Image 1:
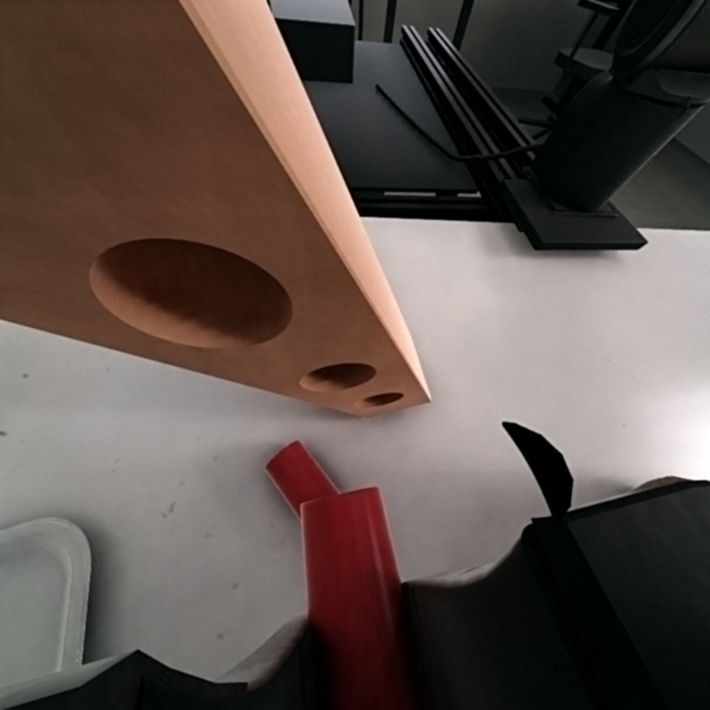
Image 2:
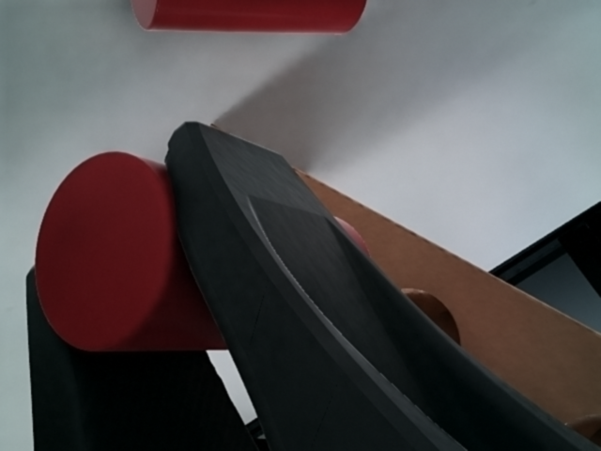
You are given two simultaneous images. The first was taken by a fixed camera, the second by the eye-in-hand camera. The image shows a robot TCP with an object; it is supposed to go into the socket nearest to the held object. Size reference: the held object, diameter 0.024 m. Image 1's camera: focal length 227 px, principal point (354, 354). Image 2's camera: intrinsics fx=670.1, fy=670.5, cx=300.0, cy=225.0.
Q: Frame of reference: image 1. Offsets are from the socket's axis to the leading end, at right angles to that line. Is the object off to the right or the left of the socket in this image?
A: The left
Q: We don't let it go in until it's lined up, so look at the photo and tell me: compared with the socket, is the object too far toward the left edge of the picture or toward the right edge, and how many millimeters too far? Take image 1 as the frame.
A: Toward the left edge, 4 mm
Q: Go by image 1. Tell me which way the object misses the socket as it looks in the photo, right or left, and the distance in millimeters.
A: Left, 4 millimeters
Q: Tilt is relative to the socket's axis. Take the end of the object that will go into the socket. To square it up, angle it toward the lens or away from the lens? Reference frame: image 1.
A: Toward the lens
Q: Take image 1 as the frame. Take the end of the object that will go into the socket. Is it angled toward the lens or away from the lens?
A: Away from the lens
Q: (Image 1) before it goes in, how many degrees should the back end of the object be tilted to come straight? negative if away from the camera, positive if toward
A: -7°
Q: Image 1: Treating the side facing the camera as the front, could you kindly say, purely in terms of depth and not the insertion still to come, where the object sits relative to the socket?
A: Behind it
